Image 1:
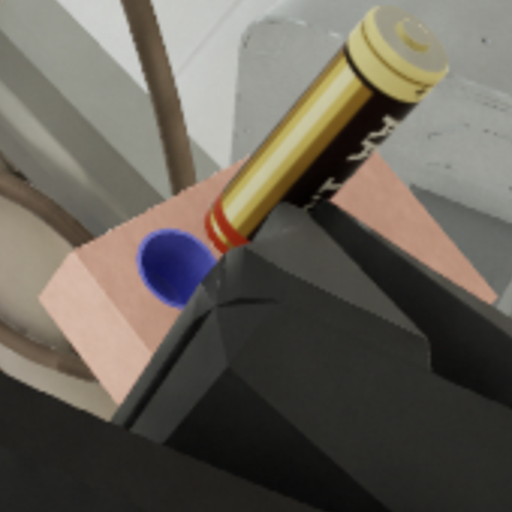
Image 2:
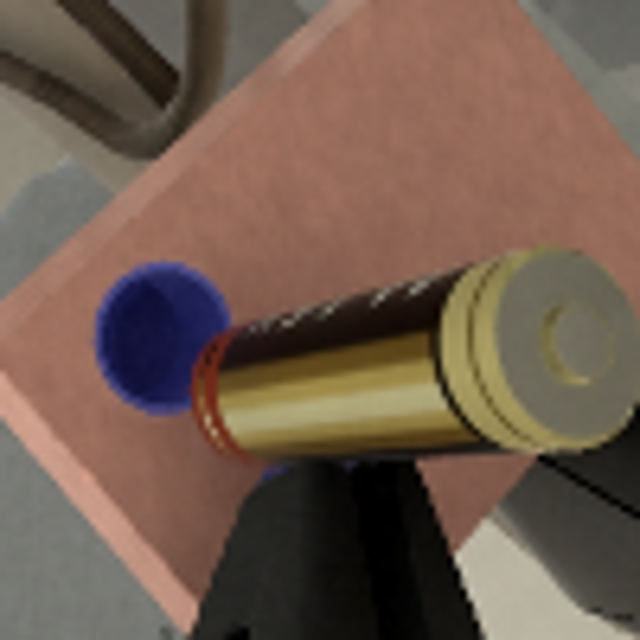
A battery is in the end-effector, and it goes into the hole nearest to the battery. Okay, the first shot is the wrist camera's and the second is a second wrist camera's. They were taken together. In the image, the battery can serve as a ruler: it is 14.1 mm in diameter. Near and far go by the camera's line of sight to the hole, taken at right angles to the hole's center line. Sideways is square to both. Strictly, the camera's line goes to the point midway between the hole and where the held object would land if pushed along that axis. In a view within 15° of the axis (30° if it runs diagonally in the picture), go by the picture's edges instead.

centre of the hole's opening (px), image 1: (179, 268)
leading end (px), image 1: (238, 236)
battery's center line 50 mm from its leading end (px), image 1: (416, 32)
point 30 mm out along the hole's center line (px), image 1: (255, 183)
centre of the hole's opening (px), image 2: (164, 337)
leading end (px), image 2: (251, 395)
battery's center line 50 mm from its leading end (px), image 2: (583, 341)
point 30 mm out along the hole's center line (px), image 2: (278, 339)
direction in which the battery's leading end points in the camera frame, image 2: [-0.39, 0.28, 0.88]
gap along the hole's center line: 22 mm
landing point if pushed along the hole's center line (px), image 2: (170, 387)
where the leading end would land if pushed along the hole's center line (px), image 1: (183, 295)
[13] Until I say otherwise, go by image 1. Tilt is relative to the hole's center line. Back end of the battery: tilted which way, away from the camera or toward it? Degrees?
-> Away from the camera, 7.2°
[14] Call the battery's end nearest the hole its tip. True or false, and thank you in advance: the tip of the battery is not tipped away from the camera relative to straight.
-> True
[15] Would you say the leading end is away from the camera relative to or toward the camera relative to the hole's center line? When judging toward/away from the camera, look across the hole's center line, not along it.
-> toward
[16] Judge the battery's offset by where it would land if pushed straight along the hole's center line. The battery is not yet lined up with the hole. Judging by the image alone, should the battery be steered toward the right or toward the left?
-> Toward the left
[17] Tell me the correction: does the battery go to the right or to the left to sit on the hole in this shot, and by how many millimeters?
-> To the left, 4 millimeters
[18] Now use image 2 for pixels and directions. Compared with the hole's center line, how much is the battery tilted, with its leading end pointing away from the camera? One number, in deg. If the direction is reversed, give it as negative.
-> -2.8
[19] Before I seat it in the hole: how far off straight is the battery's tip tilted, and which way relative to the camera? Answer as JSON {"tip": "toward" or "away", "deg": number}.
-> {"tip": "toward", "deg": 2.8}
